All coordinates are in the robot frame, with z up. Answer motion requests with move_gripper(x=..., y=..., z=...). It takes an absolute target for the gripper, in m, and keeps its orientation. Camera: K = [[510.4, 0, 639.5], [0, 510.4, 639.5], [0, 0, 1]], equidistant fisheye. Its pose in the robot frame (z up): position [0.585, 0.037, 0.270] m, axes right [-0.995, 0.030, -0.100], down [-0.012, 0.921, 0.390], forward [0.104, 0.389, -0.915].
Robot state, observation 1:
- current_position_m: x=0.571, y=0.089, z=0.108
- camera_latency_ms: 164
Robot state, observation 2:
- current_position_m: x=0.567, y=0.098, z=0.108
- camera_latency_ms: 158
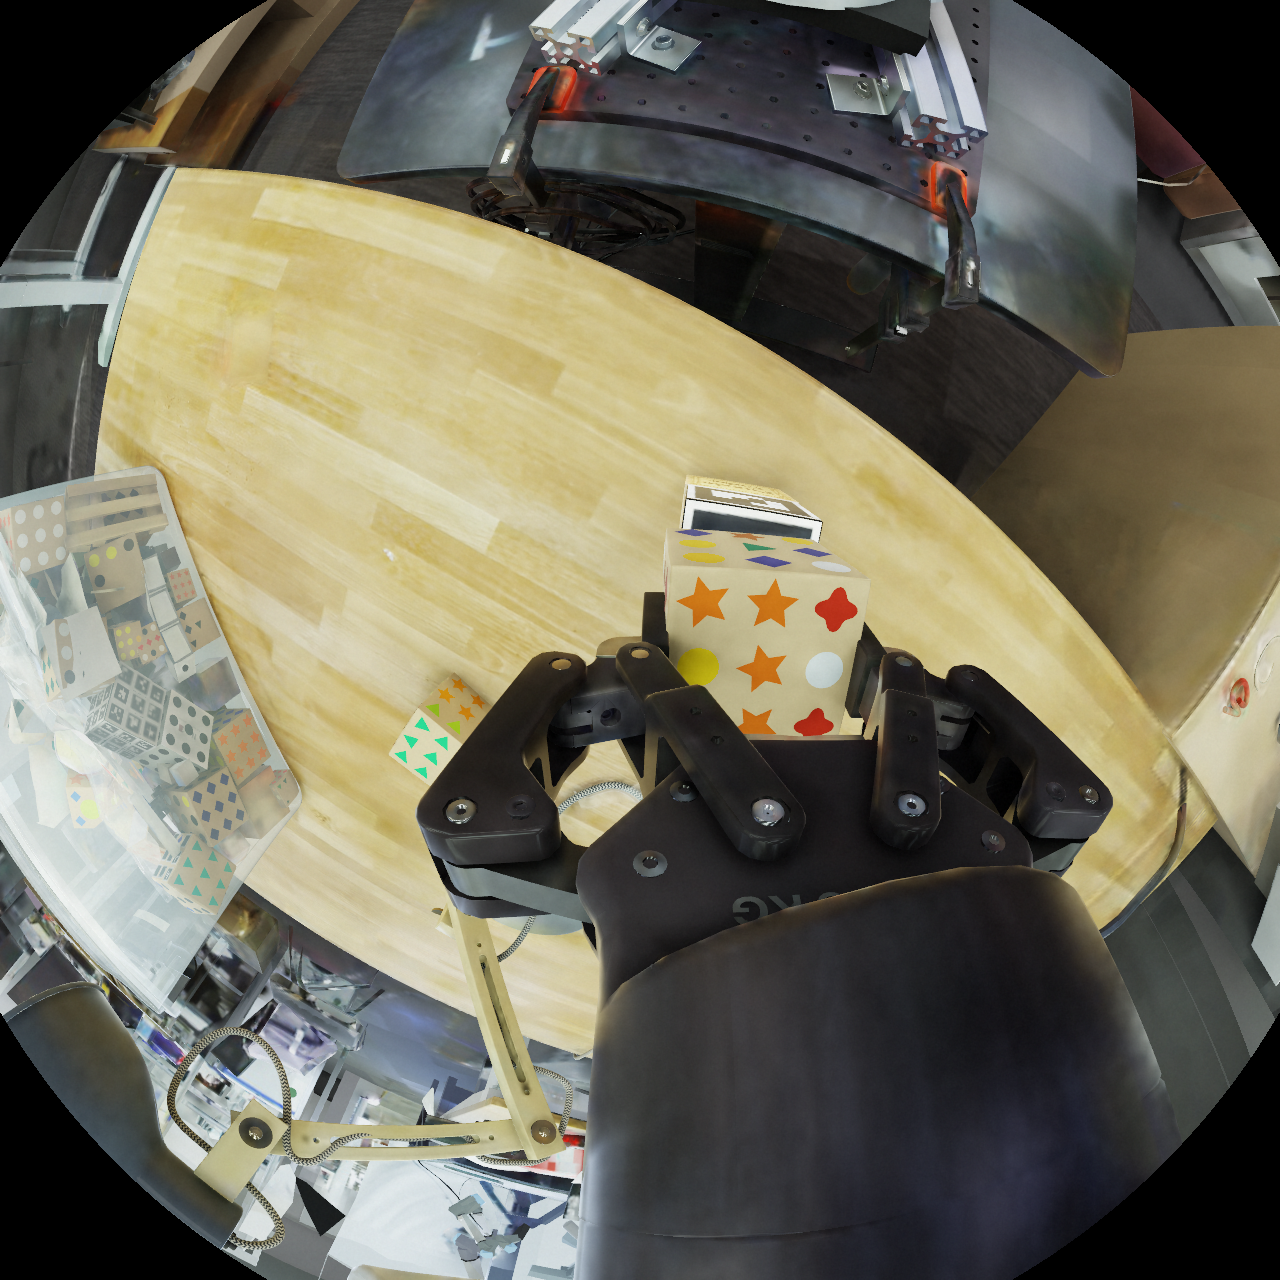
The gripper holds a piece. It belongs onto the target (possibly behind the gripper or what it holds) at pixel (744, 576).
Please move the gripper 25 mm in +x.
move_gripper(x=0.592, y=0.098, z=0.108)

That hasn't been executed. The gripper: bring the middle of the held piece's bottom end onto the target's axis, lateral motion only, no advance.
move_gripper(x=0.563, y=0.090, z=0.108)

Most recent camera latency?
158 ms
